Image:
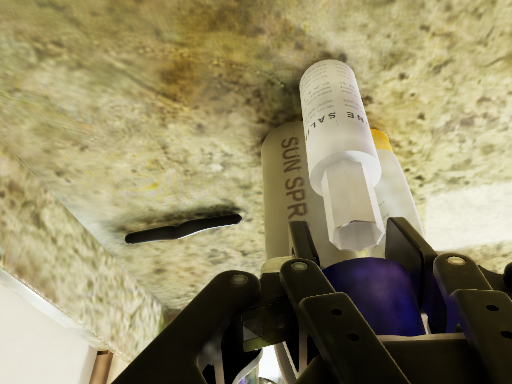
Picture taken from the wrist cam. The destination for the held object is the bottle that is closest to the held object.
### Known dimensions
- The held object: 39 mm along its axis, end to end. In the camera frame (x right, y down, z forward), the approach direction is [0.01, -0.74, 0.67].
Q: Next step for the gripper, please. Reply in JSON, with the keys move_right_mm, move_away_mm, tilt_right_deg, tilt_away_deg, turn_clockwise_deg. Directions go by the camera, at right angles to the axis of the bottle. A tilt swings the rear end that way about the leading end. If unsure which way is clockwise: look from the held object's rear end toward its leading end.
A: {"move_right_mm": 2.5, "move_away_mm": 12.7, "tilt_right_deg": -1, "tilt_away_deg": 0, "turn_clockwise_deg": 0}
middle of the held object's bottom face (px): [359, 283]
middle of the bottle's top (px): [356, 236]
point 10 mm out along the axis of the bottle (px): [360, 256]
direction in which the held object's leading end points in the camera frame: [-0.01, -0.73, 0.68]
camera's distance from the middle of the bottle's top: 18.2 cm
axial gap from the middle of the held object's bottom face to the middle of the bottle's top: 29.5 mm
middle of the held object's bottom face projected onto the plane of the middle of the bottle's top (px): [347, 219]
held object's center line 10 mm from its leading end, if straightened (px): [364, 309]
